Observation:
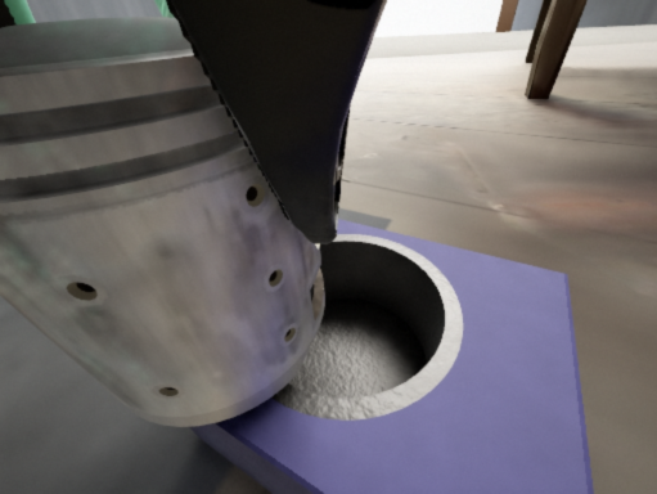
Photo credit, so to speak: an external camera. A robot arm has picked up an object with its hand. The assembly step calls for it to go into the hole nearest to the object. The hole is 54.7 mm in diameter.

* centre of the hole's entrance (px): (343, 299)
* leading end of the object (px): (225, 314)
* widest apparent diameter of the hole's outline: 198 px
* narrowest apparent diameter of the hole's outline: 156 px
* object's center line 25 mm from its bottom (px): (192, 240)
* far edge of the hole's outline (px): (318, 244)
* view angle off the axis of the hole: 41°
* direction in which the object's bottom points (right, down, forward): [0.06, 0.79, 0.62]
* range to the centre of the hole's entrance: 8.4 cm
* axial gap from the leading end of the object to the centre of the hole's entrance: 2.9 mm
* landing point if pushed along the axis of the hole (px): (228, 321)
